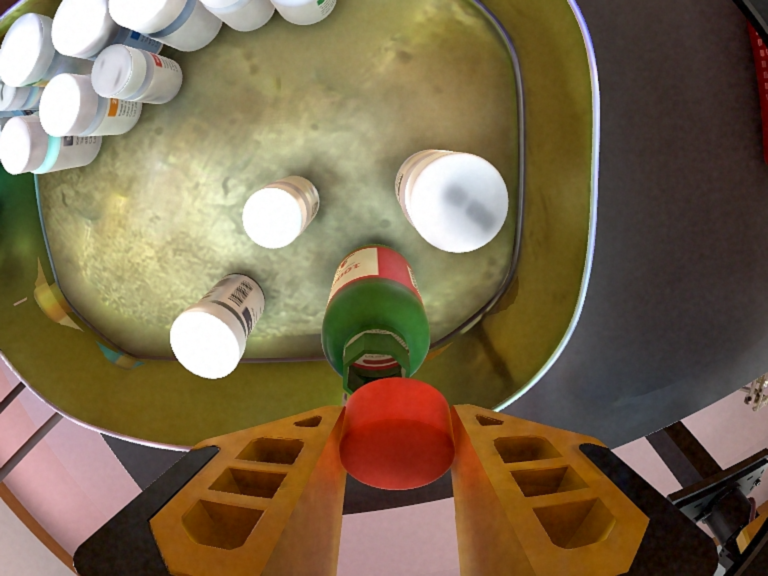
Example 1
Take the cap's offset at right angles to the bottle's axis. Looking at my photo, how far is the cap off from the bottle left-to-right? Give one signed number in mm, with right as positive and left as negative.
+5.4 mm

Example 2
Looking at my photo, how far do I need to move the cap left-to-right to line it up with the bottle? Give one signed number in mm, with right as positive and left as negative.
-5.4 mm

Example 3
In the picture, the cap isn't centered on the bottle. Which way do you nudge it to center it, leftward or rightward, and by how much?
Leftward, 5.4 mm

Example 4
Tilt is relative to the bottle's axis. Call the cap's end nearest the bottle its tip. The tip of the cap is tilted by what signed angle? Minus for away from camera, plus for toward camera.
+5°

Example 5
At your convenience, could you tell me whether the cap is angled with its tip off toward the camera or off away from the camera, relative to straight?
Toward

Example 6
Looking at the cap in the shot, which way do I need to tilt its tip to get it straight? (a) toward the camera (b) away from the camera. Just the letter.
b

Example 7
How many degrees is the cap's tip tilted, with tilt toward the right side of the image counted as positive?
4°

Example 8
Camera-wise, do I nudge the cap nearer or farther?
farther

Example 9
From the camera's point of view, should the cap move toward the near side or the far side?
Toward the far side.

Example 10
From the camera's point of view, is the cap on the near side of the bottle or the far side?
The near side.
